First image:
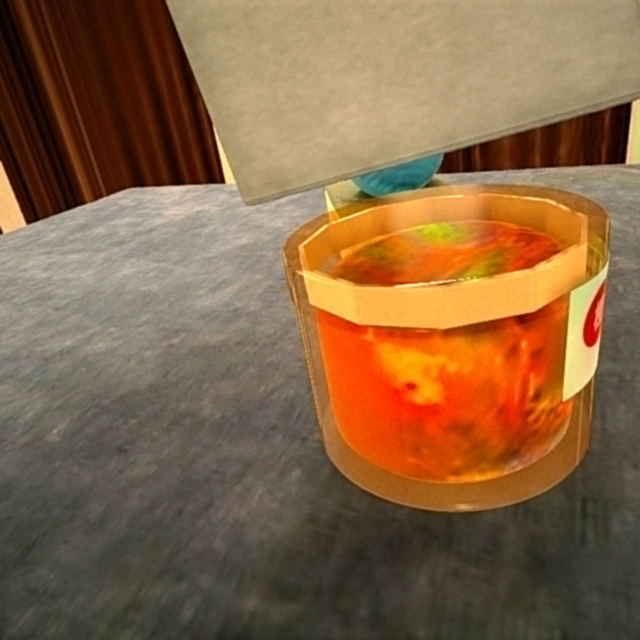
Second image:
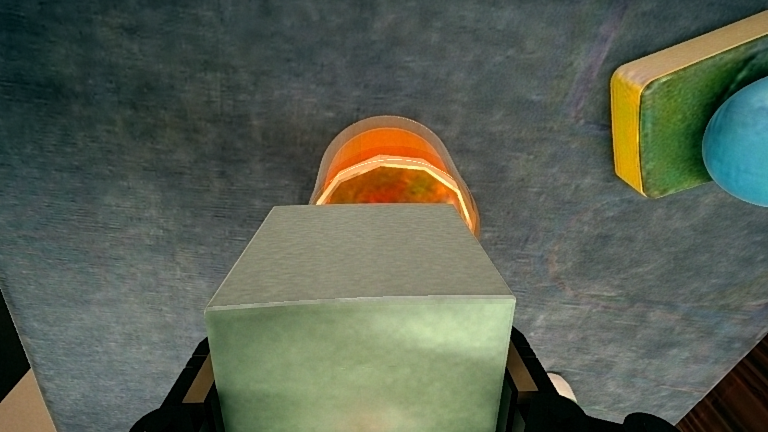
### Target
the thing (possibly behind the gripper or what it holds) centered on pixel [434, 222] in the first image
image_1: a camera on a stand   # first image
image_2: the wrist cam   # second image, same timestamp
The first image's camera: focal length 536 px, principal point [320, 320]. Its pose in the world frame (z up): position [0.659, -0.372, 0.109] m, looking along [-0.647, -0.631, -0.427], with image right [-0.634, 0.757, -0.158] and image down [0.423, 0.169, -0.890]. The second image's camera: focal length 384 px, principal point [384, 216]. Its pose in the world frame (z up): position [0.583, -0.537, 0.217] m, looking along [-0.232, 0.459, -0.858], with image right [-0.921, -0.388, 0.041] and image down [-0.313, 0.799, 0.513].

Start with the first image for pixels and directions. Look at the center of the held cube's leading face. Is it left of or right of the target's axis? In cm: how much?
right, 0.23 cm
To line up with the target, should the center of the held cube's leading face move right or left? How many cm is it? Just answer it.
left, 0.23 cm
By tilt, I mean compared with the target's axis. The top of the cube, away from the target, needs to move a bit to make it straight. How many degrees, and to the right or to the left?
9° to the right
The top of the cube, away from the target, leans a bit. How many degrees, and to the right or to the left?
9° to the left
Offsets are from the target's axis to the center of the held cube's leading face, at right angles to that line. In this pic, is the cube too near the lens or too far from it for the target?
Too near
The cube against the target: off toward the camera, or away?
toward the camera
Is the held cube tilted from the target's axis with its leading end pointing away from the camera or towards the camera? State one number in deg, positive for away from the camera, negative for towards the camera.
-1
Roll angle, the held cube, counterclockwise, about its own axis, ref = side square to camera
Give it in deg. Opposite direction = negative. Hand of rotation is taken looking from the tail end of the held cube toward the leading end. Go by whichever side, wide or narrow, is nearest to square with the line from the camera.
-8
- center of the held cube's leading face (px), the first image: [437, 130]
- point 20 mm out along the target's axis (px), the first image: [429, 147]
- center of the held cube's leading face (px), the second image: [365, 281]
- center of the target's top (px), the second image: [392, 239]
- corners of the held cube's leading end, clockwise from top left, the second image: [273, 203], [454, 201], [443, 347], [289, 351]
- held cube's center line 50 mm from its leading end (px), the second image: [365, 367]
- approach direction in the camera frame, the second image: [-0.04, -0.51, 0.86]
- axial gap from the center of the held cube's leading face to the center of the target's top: 2.56 cm
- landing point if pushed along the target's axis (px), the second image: [365, 246]
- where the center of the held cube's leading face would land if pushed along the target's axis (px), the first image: [444, 237]
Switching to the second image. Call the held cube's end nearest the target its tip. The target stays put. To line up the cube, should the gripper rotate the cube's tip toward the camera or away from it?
Rotate the tip 9° toward the camera.
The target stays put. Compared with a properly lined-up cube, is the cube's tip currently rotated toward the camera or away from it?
The tip is rotated 9° away from the camera.
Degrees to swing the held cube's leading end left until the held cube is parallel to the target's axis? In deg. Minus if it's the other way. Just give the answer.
-1
